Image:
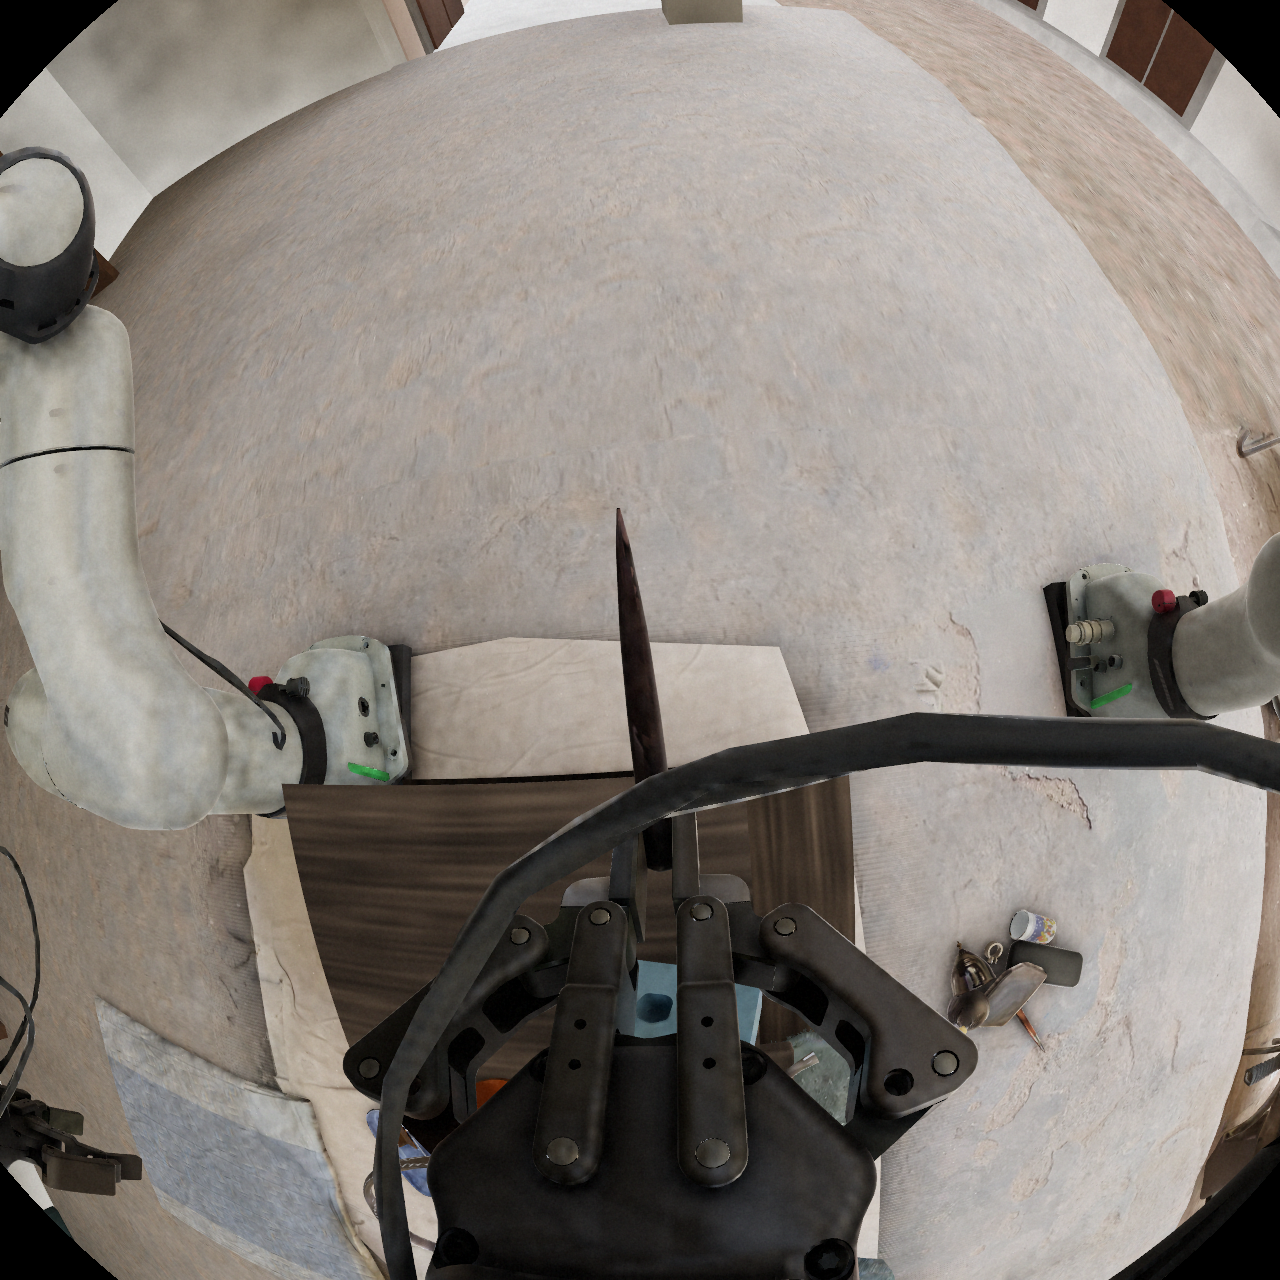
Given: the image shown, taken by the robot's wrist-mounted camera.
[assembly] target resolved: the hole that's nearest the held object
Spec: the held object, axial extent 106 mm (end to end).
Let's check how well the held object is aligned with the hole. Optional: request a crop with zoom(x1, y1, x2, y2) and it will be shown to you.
zoom(450, 690, 850, 1090)
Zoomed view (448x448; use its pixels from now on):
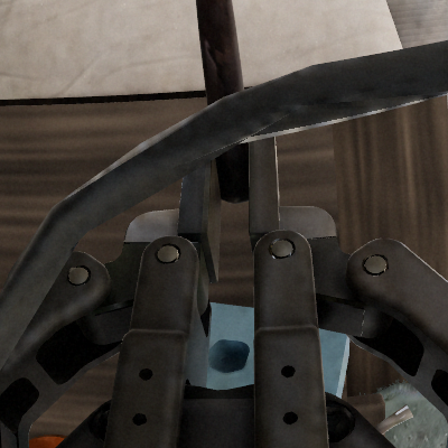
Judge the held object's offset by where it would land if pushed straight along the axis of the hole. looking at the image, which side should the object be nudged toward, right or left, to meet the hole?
left
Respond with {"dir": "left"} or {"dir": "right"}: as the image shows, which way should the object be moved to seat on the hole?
{"dir": "left"}
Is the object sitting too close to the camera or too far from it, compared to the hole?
Too close
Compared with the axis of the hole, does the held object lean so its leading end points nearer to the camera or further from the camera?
further
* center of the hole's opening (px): [228, 355]
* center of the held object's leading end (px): [237, 188]
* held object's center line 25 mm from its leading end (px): [229, 123]
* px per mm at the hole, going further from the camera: 2.2
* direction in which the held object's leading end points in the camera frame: [0.11, 0.89, 0.44]
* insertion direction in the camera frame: [0.11, 0.95, 0.28]
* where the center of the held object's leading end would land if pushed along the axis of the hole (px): [258, 355]
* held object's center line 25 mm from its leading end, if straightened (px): [228, 112]
